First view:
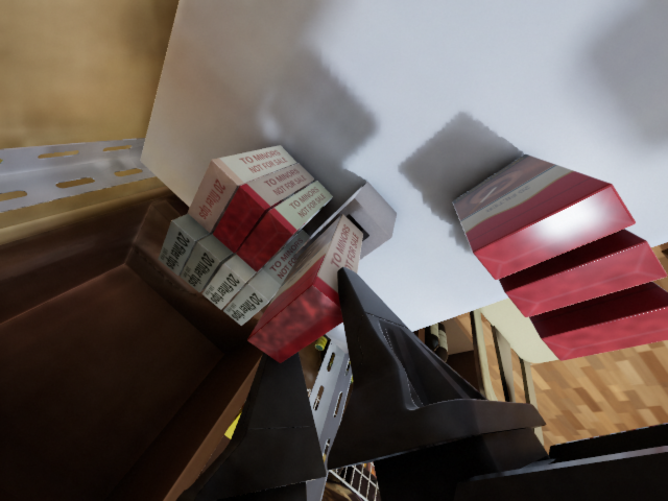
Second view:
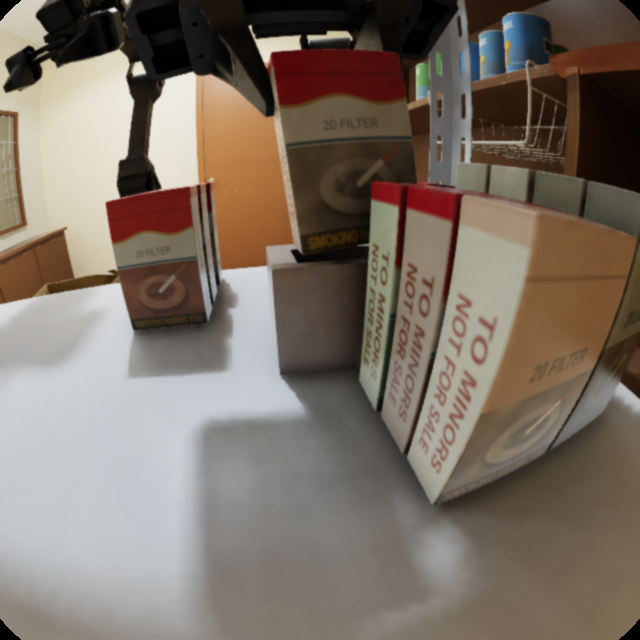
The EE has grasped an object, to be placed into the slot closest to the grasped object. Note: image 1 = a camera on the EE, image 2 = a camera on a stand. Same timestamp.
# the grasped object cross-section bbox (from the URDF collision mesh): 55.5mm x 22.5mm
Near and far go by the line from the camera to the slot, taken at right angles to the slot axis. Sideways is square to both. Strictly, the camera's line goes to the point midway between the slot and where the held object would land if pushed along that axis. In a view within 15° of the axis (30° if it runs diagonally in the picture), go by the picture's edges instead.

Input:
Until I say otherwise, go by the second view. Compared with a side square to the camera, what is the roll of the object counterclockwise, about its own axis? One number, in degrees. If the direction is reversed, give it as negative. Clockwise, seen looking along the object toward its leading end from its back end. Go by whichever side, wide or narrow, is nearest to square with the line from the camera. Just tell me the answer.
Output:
19.1

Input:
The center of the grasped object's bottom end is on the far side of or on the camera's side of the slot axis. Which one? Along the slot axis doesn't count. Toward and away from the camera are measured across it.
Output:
Camera's side

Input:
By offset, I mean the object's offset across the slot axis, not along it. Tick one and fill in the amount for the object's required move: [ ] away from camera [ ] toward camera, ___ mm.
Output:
Away from camera, 3.5 mm

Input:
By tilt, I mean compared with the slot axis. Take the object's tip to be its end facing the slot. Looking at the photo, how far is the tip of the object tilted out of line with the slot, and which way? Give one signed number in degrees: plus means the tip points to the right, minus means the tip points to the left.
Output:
8.2°

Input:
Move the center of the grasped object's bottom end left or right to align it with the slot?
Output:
Left

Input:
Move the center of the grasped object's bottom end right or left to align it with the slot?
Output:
Left

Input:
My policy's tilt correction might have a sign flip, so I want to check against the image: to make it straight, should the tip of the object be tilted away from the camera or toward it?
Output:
The tip should be tilted away from the camera.

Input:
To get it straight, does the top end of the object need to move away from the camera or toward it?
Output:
Toward

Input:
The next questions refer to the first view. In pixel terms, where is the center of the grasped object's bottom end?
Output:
(329, 245)

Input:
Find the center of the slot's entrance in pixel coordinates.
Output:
(335, 244)

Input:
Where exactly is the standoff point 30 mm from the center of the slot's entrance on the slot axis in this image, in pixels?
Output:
(323, 264)

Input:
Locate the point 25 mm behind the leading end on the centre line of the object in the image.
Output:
(322, 261)

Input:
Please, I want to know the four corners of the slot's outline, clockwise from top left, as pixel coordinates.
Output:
(306, 252), (349, 213), (370, 235), (324, 270)

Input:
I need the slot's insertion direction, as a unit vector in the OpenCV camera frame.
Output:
[0.31, -0.49, 0.81]

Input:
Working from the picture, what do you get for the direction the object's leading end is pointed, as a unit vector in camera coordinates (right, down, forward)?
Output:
[0.17, -0.47, 0.86]

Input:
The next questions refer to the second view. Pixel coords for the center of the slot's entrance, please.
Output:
(352, 252)

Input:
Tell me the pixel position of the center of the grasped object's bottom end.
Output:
(357, 240)

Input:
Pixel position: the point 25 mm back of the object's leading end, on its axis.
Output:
(350, 186)

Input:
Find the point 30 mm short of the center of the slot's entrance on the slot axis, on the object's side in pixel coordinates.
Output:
(354, 189)

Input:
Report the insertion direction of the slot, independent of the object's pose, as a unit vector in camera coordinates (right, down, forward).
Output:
[0.00, 0.88, 0.47]

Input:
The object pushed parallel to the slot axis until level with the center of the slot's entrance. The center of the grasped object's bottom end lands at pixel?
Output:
(356, 254)

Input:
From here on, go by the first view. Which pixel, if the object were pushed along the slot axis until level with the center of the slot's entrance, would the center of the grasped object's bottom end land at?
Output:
(331, 241)

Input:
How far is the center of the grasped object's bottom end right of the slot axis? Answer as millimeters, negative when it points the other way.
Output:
-4.0

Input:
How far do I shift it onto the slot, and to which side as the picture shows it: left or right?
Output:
4.0 mm to the right
